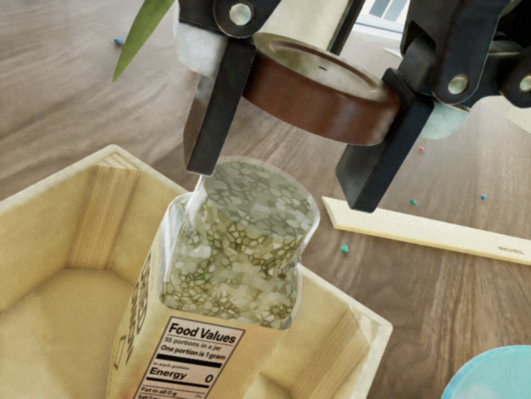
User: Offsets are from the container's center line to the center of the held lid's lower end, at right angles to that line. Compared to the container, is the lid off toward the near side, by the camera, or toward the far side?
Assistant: Toward the far side, 6.1 mm.
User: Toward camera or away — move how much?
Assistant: 6.1 mm toward the camera.
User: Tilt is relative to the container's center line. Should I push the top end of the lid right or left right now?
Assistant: Right
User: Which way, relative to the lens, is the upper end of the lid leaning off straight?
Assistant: Away from the lens
